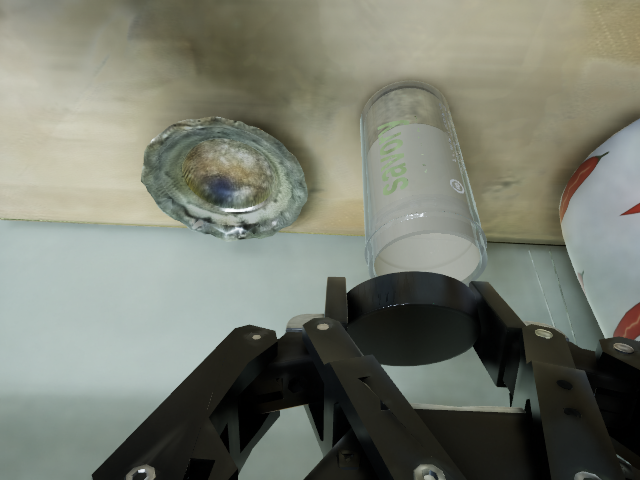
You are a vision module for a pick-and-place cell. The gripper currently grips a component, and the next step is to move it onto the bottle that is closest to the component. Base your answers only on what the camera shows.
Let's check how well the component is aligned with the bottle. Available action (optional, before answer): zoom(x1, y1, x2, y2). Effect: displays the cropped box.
zoom(280, 110, 590, 420)
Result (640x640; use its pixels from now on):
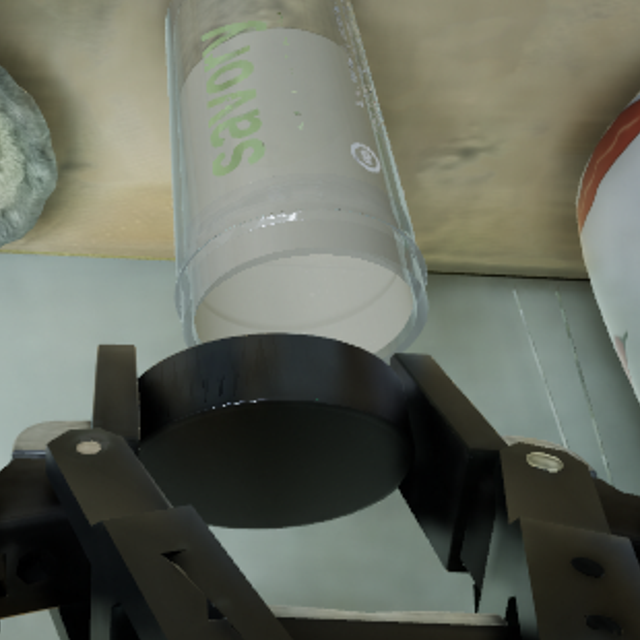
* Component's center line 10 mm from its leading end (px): [265, 459]
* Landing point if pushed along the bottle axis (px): [252, 341]
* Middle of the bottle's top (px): [302, 325]
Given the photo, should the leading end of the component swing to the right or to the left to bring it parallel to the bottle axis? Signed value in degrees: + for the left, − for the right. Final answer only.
0
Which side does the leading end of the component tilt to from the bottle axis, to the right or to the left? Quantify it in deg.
0°
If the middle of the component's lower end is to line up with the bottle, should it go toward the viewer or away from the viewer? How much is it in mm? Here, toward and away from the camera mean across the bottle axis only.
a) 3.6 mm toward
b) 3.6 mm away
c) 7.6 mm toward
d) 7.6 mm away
a
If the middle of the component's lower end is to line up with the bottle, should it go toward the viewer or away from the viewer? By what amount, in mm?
Toward, 3.6 mm
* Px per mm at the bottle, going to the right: 5.4
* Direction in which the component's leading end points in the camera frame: [0.03, -0.78, 0.63]
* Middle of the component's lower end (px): [259, 410]
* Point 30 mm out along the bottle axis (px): [324, 469]
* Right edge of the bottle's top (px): [429, 311]
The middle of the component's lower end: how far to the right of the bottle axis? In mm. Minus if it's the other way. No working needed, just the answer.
-9.8
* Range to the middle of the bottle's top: 17.3 cm
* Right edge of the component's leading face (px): [403, 396]
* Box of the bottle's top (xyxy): [181, 246, 429, 389]
